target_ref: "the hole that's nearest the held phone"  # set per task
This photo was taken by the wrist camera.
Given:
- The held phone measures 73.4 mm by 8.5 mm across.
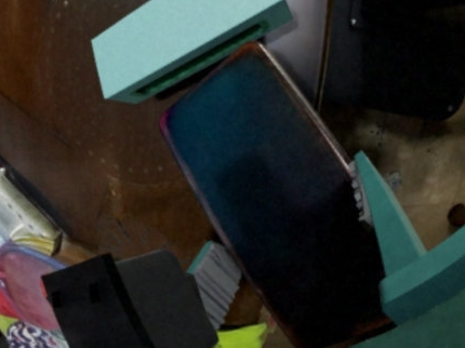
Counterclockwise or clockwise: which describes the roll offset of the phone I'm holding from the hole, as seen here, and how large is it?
Counterclockwise, 7.3°.
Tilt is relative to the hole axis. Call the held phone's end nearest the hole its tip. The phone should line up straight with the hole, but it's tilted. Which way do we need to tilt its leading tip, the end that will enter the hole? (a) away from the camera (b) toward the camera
b
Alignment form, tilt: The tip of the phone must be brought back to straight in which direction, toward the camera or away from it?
The tip must be brought back 5.4° toward the camera.
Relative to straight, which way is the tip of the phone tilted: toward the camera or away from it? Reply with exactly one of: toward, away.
away
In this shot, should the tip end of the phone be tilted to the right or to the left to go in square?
It should be tilted to the right.
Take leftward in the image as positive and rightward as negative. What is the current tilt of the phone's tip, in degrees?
9.0°
